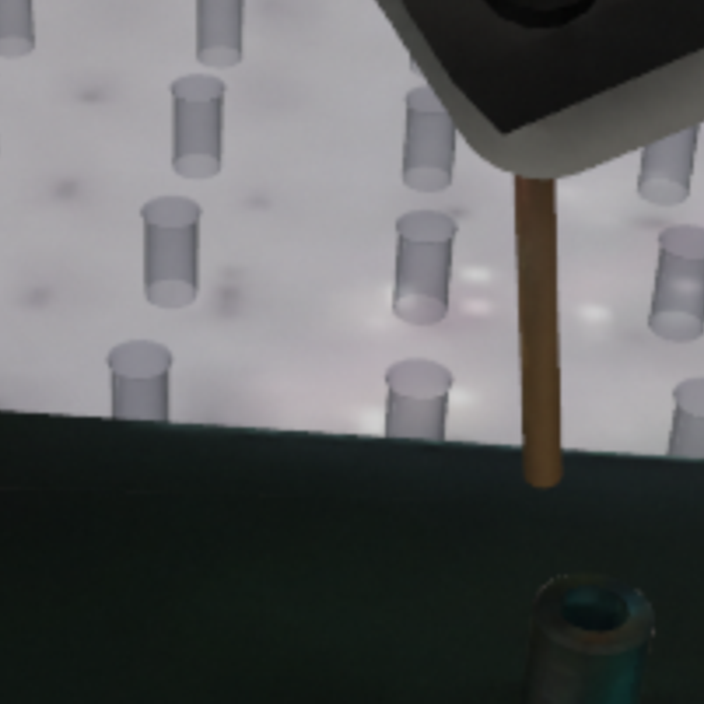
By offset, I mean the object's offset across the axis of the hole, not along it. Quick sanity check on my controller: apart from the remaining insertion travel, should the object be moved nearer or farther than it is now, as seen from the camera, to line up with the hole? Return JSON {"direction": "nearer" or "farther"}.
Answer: {"direction": "nearer"}
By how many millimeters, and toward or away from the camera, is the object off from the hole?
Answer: 4 mm away from the camera.
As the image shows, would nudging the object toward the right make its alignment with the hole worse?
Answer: No
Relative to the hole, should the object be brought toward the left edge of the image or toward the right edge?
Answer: It should be brought toward the right edge.
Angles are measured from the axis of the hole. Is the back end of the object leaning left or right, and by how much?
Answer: Left, 7°
